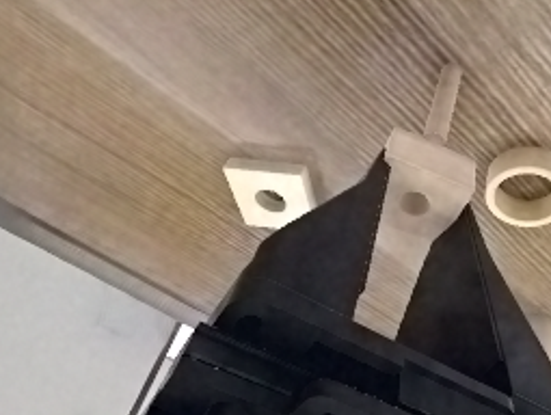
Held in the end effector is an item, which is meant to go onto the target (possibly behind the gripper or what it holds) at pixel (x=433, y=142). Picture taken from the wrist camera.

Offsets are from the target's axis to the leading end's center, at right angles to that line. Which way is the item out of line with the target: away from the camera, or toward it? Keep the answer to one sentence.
It is out of line away from the camera.
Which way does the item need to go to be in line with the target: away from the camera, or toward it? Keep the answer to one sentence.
It needs to go toward the camera.
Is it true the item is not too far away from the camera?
No
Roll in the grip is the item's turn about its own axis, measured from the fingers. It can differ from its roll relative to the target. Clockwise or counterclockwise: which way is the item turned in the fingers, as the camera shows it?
counterclockwise
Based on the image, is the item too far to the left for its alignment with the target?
Yes
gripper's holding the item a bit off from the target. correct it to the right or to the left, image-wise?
to the right
